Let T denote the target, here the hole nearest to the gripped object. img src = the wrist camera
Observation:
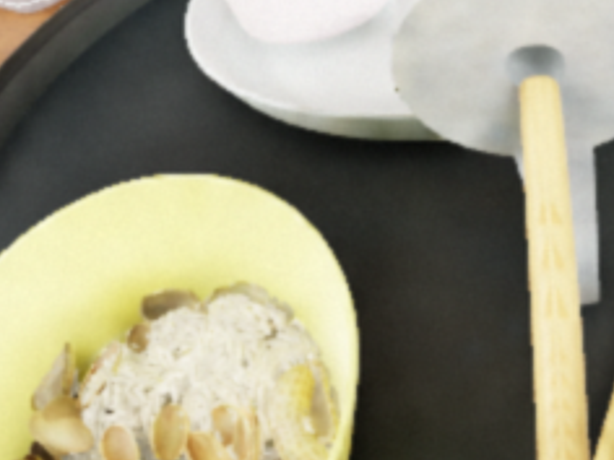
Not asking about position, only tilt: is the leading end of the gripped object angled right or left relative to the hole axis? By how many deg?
right, 0.9°
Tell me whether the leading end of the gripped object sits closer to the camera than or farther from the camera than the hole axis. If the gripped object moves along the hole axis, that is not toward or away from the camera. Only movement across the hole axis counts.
farther
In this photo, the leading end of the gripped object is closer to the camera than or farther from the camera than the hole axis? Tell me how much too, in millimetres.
farther, 3.9 mm
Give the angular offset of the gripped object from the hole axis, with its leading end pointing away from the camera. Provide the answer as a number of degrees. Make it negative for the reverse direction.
-10.0
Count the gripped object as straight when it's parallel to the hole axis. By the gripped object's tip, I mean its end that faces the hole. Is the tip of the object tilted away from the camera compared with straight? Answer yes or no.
no
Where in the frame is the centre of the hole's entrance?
[535, 66]
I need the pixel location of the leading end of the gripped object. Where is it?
[538, 84]
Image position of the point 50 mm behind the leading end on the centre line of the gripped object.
[557, 344]
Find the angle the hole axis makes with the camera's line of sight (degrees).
39.4°
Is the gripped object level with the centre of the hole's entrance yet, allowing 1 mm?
yes
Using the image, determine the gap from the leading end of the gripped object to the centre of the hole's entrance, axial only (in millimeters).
0.5 mm
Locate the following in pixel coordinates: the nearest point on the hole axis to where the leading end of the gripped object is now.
[535, 68]
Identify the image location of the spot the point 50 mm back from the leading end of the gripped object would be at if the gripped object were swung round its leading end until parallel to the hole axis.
[561, 319]
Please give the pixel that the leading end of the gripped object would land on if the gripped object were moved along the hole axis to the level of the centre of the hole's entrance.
[538, 83]
